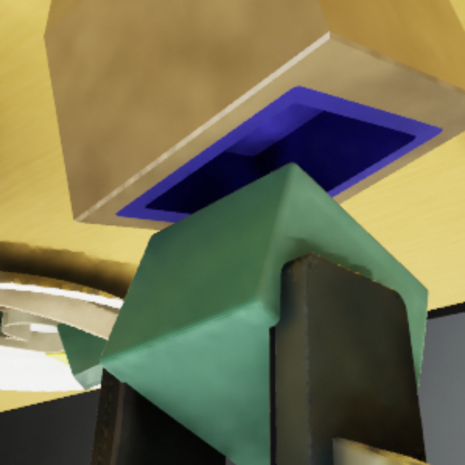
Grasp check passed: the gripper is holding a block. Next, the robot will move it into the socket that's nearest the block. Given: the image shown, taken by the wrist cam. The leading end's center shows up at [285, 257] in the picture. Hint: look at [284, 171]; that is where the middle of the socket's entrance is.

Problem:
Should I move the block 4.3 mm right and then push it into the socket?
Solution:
Not yet. Tilt the block's rear end 24.6° right and 26.4° farther from the camera, pivoting on its leading end. Then make that move, and slide it straight in.
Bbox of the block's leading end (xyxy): [153, 160, 428, 328]
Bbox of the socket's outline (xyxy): [142, 99, 419, 224]
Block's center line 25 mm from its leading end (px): [249, 391]
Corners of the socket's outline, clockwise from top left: [142, 208], [297, 99], [419, 137], [274, 224]
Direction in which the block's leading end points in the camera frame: [0.24, -0.60, 0.76]
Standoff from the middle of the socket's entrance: 14.9 mm
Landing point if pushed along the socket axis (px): [261, 178]
